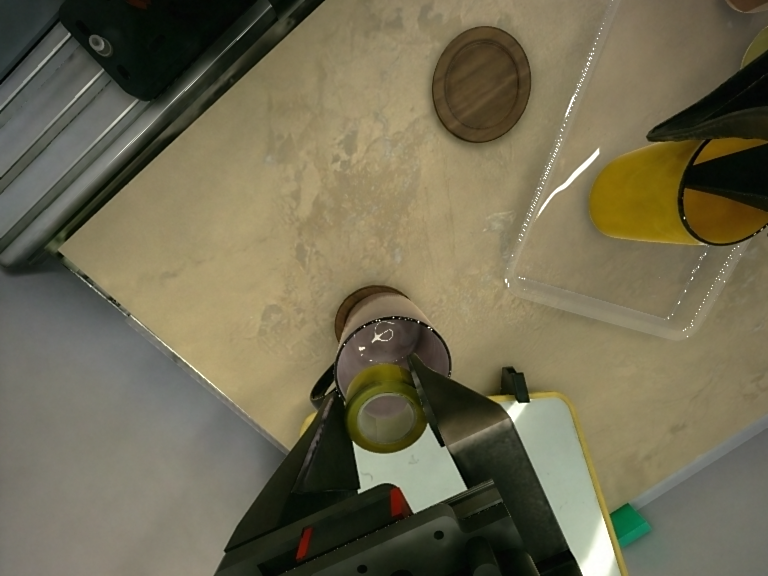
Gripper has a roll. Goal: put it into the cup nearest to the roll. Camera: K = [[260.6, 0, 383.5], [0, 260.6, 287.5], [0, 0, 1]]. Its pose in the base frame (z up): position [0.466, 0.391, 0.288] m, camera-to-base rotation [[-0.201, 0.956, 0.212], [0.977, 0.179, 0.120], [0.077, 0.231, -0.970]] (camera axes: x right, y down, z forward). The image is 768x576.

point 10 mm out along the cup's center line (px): (395, 379)
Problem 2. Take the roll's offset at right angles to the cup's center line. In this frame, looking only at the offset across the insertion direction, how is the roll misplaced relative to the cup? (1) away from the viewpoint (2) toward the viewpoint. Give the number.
2
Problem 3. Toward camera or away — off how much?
6 mm toward the camera.
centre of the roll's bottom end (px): (384, 398)
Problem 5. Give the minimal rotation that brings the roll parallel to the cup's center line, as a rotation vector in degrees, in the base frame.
[0, 0, 0]
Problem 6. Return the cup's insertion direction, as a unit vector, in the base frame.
[0.00, 0.00, -1.00]
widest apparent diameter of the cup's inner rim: 112 px
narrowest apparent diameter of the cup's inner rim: 98 px
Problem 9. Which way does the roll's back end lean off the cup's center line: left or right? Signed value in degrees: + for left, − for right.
0
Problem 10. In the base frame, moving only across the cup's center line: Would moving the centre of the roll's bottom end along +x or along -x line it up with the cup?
+x
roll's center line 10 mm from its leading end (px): (385, 409)
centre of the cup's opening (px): (393, 371)
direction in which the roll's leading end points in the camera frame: [-0.07, -0.24, 0.97]
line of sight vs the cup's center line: 32°
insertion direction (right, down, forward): [-0.08, -0.23, 0.97]
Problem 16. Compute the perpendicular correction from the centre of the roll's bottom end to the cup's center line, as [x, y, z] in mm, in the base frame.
[2.8, 10.8, 0.0]
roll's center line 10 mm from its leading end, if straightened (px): (385, 409)
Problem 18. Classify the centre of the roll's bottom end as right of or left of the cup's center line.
left
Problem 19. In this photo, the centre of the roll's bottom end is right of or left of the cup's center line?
left
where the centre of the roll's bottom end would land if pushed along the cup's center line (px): (380, 366)
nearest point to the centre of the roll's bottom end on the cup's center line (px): (400, 404)
